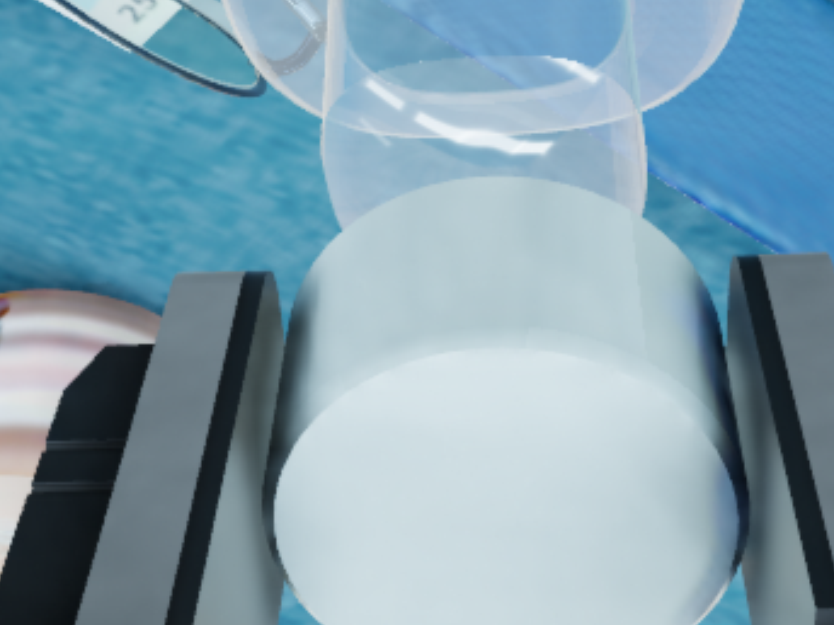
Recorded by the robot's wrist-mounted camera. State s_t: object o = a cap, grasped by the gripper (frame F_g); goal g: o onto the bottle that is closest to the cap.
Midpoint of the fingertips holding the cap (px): (506, 410)
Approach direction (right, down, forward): [-0.03, -0.75, 0.67]
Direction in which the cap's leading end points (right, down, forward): [0.00, -0.56, 0.83]
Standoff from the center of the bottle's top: 12.5 mm
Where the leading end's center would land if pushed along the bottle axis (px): (501, 238)
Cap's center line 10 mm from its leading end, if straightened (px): (509, 473)
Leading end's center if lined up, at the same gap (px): (490, 302)
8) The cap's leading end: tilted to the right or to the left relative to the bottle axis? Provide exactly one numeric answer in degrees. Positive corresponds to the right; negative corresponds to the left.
1.4
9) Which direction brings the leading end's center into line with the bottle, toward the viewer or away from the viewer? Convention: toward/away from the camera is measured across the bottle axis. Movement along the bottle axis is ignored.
Toward
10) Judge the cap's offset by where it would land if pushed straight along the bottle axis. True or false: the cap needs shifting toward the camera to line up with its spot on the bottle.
True
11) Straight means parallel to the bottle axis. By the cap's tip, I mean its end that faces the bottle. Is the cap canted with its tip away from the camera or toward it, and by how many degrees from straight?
Tip away from the camera, 14.4°
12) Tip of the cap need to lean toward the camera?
Yes
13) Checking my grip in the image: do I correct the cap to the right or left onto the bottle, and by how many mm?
Left, 1.0 mm
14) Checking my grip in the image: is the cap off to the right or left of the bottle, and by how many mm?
Right, 1.0 mm
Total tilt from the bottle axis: 14.4°
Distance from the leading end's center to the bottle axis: 7.6 mm
